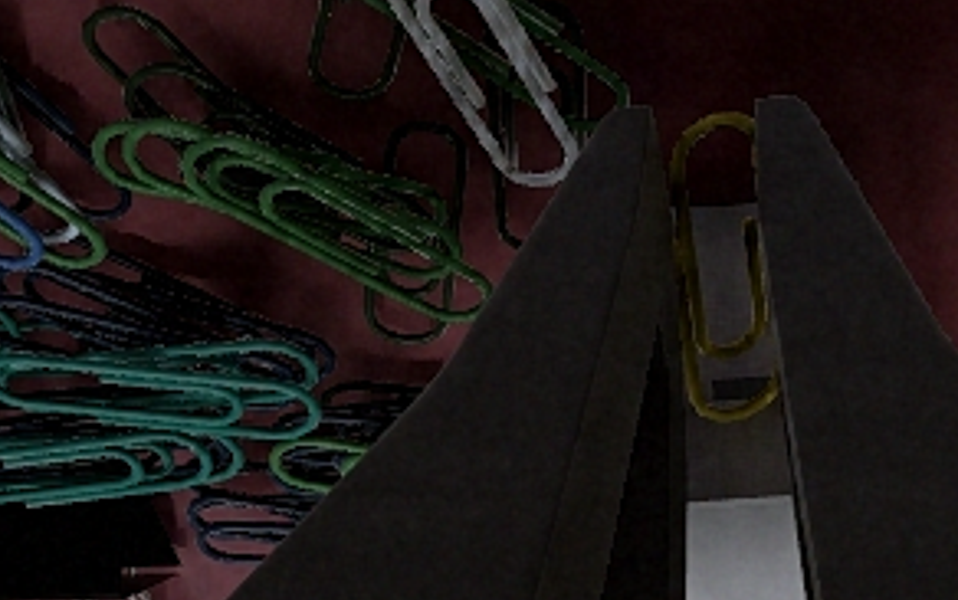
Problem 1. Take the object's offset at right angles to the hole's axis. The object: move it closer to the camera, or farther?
Farther
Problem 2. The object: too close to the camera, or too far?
Too close
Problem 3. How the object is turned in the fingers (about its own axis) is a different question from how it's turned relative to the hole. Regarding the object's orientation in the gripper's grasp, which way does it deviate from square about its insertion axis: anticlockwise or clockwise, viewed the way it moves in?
Anticlockwise
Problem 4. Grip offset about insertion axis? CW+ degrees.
-22°
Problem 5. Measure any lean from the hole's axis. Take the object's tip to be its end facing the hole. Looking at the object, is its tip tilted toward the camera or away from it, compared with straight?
toward
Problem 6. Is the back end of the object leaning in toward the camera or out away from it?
away
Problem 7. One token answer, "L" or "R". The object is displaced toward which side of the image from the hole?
L
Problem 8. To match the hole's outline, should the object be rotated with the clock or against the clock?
with
